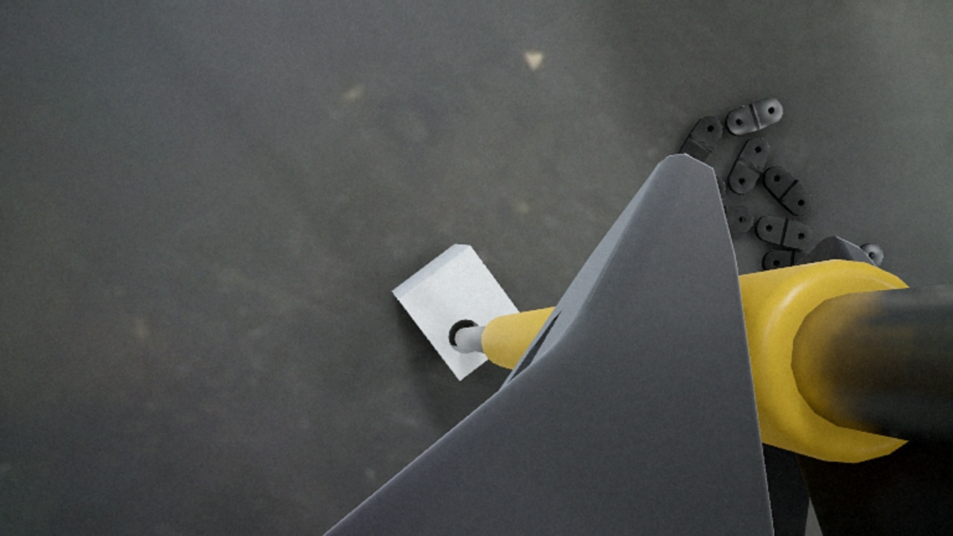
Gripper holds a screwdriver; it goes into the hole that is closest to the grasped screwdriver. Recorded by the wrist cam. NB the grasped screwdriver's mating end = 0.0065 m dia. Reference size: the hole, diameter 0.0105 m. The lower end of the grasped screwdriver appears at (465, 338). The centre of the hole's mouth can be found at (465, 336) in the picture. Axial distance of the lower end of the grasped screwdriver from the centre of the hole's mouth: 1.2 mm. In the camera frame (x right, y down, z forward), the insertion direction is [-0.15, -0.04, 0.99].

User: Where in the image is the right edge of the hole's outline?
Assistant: (482, 336)
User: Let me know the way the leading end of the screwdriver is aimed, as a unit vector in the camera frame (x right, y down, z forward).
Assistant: [-0.10, 0.08, 0.99]
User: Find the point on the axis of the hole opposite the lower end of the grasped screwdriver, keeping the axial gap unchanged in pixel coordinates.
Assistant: (466, 337)
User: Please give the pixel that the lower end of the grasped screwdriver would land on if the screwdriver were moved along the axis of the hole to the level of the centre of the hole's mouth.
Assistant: (464, 338)
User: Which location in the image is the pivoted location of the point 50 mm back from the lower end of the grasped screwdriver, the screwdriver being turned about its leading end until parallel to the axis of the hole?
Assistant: (492, 362)
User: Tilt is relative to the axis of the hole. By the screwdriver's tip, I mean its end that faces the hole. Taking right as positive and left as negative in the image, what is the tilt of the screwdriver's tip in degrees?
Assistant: 2.6°
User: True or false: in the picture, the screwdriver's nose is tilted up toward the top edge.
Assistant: False
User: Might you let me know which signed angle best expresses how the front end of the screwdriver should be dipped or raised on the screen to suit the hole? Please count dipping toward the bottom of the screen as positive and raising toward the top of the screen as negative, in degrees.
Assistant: -6.7°
